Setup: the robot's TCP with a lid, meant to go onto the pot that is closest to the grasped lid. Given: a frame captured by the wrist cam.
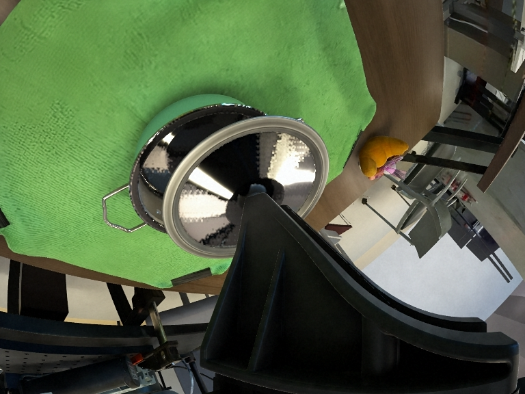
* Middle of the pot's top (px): [214, 182]
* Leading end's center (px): [252, 198]
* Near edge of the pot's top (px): [174, 118]
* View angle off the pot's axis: 47 degrees
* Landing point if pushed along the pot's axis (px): [236, 173]
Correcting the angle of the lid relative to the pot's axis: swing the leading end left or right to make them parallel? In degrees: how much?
0 degrees
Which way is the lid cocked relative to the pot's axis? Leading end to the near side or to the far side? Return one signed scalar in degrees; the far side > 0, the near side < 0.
+5
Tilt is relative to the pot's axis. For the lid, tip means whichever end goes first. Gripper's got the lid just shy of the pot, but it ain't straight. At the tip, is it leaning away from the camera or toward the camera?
Away
